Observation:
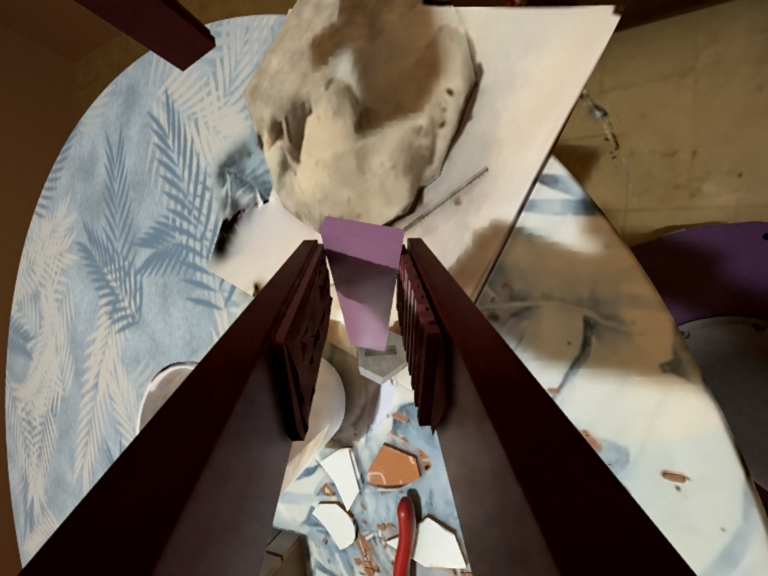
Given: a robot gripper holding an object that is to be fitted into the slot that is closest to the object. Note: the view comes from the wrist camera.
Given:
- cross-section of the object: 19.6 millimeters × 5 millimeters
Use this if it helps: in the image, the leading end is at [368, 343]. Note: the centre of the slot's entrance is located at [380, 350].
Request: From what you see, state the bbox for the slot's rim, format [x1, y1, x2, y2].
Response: [364, 344, 397, 356]
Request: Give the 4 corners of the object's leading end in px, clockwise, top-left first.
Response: [352, 336], [386, 342], [384, 351], [350, 344]
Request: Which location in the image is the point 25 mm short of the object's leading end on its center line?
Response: [367, 330]
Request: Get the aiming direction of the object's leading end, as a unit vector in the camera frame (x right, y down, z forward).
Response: [-0.04, 0.45, 0.89]
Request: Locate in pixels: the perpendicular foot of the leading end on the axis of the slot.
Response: [381, 339]
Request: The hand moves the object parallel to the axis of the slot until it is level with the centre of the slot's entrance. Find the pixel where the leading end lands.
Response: [369, 354]
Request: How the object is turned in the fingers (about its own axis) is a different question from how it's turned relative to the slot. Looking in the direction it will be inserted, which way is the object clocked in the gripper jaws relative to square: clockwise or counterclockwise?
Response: Clockwise
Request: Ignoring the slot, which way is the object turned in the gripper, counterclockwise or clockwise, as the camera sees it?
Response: It's turned clockwise in the gripper.
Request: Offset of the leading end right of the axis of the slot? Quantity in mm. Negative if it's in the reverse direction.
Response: -8
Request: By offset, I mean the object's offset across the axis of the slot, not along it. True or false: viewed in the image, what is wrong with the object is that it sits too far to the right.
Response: False
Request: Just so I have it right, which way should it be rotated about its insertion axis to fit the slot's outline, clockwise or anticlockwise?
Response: Anticlockwise
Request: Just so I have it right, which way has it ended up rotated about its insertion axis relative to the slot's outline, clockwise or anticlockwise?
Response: Clockwise
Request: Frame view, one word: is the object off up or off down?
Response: down
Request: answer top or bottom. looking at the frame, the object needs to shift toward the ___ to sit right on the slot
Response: top
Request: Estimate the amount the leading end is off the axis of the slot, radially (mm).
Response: 8
